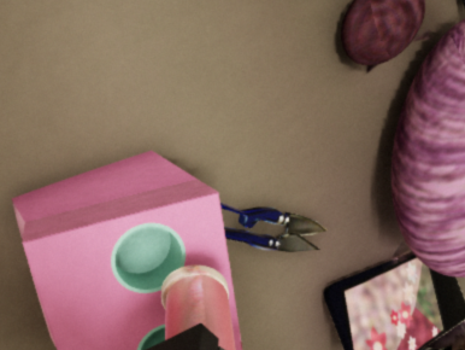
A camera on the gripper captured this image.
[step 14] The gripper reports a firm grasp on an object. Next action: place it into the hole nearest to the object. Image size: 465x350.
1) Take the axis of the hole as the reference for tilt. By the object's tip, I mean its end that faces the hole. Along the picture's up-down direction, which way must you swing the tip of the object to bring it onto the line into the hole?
Downward

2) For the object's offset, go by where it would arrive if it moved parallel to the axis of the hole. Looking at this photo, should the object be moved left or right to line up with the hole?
It should be moved left.

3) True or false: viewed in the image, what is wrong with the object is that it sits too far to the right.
True

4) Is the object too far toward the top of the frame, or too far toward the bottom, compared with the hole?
Too far toward the bottom

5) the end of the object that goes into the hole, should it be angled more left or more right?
left
